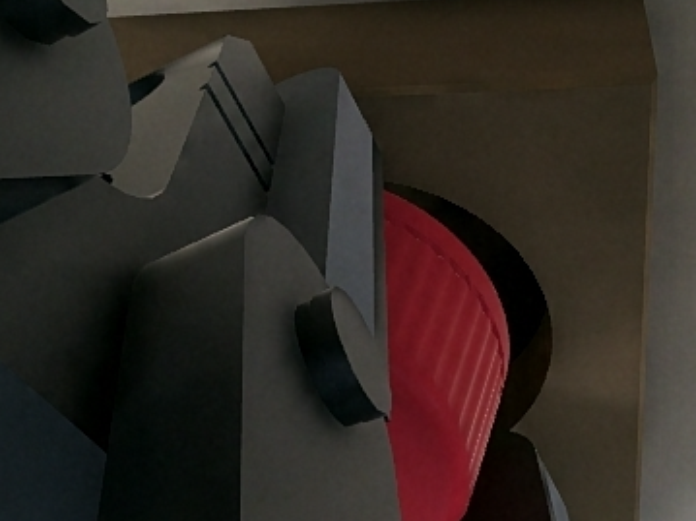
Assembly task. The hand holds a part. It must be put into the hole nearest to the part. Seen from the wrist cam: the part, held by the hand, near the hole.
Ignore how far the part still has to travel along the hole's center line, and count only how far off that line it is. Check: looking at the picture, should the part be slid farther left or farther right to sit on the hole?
Farther right
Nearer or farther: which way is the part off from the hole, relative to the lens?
Nearer
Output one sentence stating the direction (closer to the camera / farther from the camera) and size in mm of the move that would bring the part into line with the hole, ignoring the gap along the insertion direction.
Move it 4 mm farther from the camera.
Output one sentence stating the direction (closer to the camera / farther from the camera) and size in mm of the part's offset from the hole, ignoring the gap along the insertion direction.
The part is 4 mm closer to the camera.
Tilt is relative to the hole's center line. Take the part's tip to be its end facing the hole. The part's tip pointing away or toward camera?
toward
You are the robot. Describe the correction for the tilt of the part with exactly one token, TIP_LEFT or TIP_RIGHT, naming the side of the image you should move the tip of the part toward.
TIP_LEFT
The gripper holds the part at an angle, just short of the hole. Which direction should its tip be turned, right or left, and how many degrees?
Left, 8 degrees
